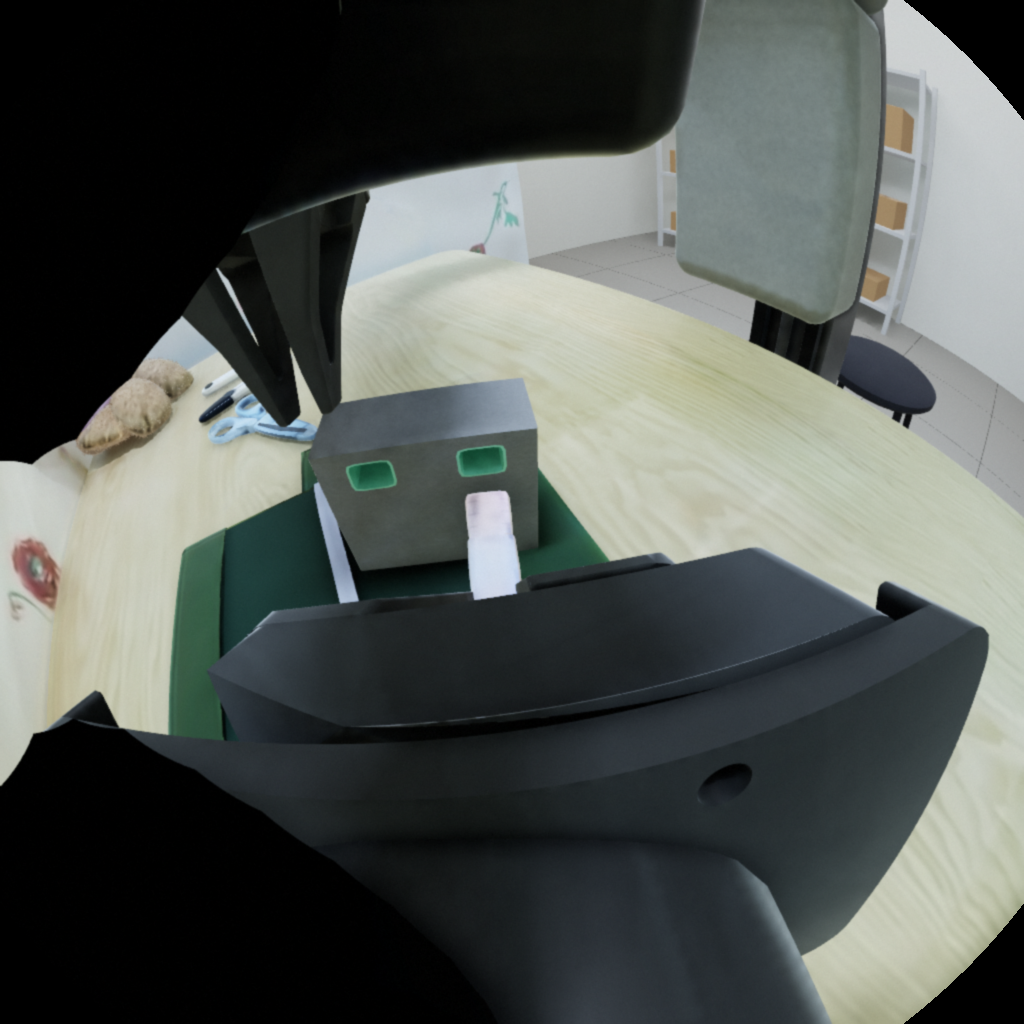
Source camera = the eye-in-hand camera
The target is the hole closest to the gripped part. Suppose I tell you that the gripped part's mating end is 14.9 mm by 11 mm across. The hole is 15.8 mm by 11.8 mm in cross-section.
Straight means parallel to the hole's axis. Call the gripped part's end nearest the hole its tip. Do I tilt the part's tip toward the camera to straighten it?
No.
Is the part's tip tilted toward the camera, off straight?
Yes.
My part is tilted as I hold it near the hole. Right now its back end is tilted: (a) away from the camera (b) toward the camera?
a
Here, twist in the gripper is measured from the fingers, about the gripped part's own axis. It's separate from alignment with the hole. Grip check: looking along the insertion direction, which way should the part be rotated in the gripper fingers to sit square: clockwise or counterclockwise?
Counterclockwise
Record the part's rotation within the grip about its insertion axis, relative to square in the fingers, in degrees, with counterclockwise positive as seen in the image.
-5.7°
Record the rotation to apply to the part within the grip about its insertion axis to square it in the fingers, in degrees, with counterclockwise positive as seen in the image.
+5.7°
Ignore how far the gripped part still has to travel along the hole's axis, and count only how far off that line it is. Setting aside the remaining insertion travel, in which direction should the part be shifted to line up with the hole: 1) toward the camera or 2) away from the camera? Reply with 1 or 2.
1
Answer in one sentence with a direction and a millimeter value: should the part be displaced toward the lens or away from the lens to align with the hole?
It should be displaced 4.3 mm toward the lens.
